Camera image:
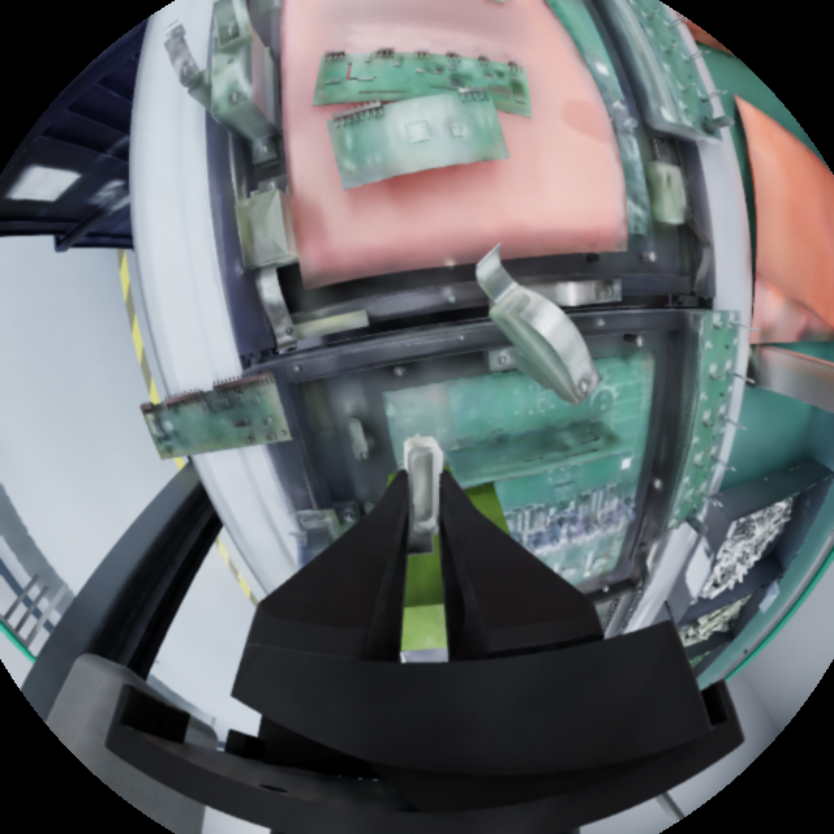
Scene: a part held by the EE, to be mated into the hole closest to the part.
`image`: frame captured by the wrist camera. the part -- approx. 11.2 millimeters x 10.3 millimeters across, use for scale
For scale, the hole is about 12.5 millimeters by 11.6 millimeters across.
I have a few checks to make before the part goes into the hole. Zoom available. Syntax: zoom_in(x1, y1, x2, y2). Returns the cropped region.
zoom_in(310, 410, 510, 610)
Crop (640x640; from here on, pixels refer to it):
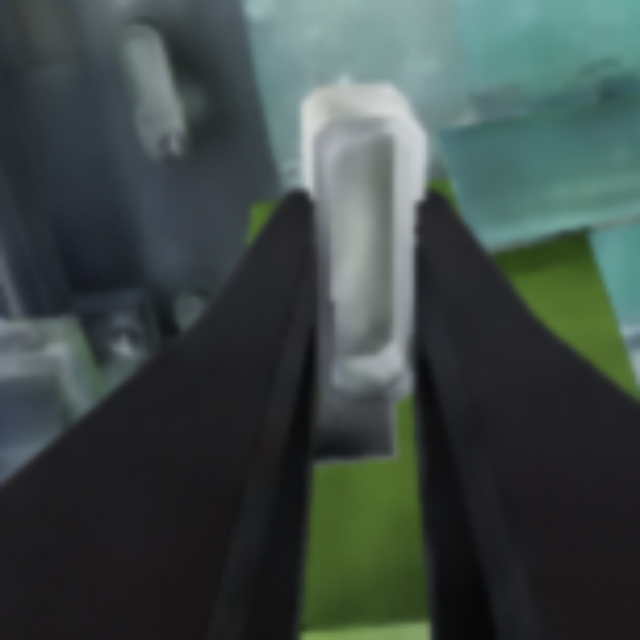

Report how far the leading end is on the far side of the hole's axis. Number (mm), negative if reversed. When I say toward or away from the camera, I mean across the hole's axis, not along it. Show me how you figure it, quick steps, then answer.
Leading end at (361, 378), hole at (345, 429)
Gap along the axis ≈ 17.3 mm
Pushed straight in, it lands at (381, 475)
Its miss has a component of 51.9 px closer to the camera
Scale that way ≈ 5.3 px/mm
Offset = 51.9 / 5.3 = 9.8 mm
Answer: -9.8

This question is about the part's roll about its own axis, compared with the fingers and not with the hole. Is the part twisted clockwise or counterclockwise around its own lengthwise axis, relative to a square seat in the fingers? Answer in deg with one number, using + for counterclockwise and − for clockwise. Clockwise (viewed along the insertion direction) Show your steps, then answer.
Across its leading end, its midline runs from (317, 382) to (405, 373)
Square in the fingers, that would run from (317, 378) to (406, 377)
So it's rolled about 9° counterclockwise
Answer: +9

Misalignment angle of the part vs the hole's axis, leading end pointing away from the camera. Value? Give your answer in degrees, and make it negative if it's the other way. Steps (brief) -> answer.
If it were straight, the part would be seen about 49° from end-on
It's seen about 52° from end-on
Its tail end leans 52 - 49 = 3° farther from the camera, so its leading end points closer to the camera
Answer: -3

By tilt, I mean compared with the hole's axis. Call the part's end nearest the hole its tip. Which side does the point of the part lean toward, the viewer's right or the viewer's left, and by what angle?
The viewer's left, 9°

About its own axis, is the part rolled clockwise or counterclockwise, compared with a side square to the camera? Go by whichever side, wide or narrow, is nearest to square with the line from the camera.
Counterclockwise

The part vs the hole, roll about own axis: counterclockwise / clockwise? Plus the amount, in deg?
9 degrees counterclockwise

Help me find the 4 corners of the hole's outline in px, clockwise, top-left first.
(300, 405), (389, 396), (392, 454), (298, 464)

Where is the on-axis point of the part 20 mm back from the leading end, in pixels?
(361, 232)

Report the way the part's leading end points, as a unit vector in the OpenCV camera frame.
[0.01, 0.95, 0.32]

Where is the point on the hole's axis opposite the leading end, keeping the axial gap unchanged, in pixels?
(324, 333)
